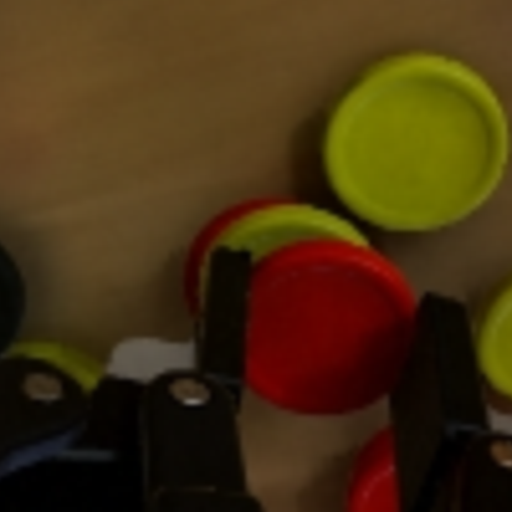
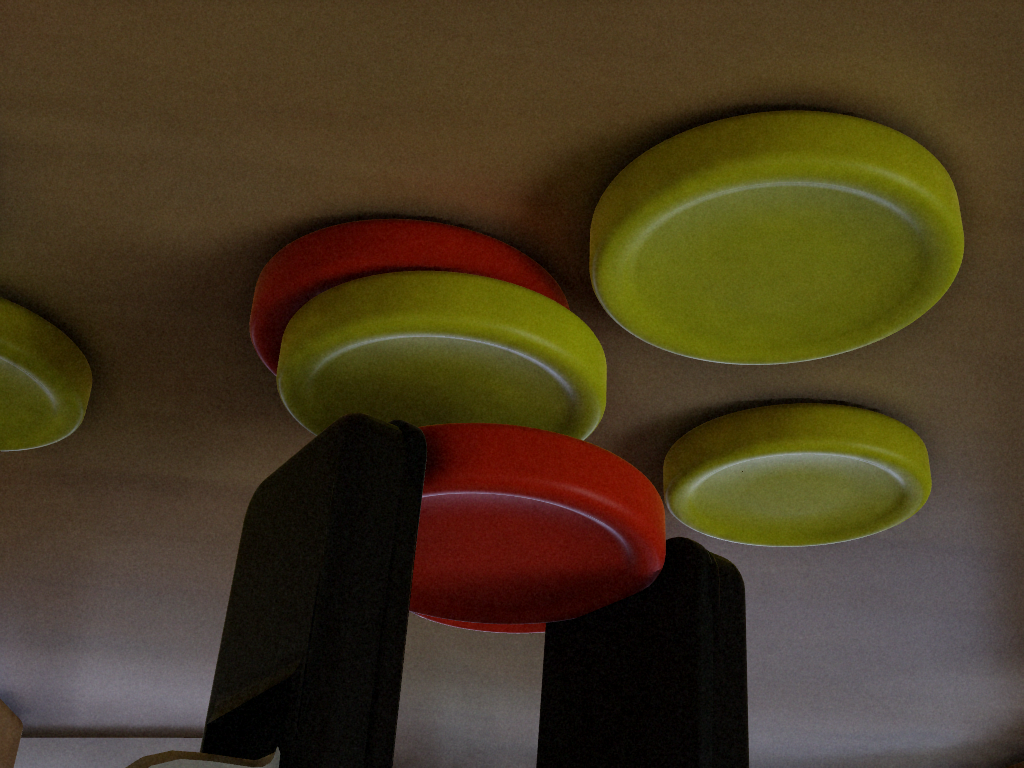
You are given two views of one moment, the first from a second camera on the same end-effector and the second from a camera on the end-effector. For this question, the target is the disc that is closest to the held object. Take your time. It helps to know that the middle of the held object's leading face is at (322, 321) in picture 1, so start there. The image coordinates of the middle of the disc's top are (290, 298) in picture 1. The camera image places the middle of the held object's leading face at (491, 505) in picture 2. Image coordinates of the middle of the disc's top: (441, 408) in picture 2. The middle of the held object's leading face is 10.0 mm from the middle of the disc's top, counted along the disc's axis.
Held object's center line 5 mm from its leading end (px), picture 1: (322, 337)
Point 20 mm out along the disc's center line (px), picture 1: (293, 367)
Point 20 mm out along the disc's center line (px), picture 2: (424, 608)
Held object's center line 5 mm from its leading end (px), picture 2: (488, 555)
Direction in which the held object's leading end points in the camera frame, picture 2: [0.05, -0.84, 0.54]
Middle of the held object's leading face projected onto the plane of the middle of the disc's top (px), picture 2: (497, 410)
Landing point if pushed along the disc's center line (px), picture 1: (319, 288)
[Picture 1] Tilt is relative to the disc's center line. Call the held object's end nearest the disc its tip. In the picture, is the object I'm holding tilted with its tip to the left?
No
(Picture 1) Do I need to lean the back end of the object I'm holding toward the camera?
No.
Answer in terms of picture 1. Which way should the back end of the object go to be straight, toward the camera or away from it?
Away from the camera, by 3°.
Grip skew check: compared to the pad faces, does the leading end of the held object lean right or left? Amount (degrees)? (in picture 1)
Hard to tell from this view: somewhere between 8° left and 28° right. A closer look or another angle would help.
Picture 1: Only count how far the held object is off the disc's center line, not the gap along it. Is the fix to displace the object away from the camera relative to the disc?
Yes
